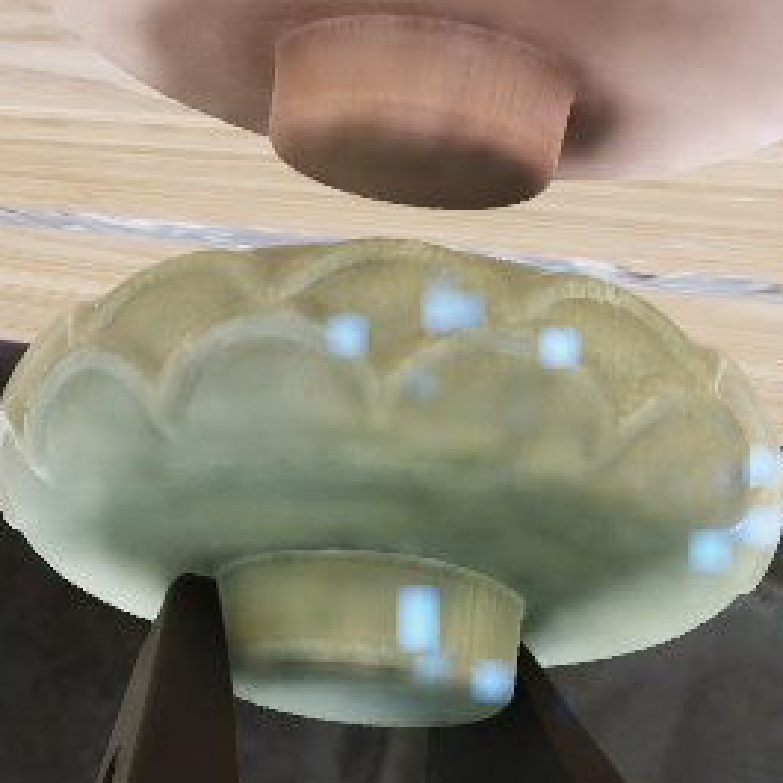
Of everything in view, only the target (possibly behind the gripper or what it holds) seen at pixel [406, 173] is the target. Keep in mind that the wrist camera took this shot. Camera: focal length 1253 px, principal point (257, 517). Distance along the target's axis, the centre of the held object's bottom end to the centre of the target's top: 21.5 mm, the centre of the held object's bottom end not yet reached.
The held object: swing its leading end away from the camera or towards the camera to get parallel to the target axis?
Towards
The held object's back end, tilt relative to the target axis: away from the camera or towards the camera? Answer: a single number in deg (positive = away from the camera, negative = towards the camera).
-20
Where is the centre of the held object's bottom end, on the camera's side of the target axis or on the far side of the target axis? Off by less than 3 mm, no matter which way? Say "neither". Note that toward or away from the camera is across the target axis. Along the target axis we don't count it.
neither
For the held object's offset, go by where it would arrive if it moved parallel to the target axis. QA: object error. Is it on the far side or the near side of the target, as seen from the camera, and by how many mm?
Far side, 2 mm
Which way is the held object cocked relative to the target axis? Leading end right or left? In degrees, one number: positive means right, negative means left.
-4
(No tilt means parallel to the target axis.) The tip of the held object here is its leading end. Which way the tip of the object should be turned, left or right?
It should be turned to the right.
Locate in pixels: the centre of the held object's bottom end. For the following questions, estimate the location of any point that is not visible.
(382, 414)
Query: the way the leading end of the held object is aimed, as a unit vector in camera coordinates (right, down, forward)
[0.11, -0.93, 0.34]
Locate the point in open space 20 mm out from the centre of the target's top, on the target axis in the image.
(368, 392)
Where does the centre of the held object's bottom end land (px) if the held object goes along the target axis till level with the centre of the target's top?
(423, 182)
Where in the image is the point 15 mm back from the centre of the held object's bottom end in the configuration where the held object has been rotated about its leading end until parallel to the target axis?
(354, 576)
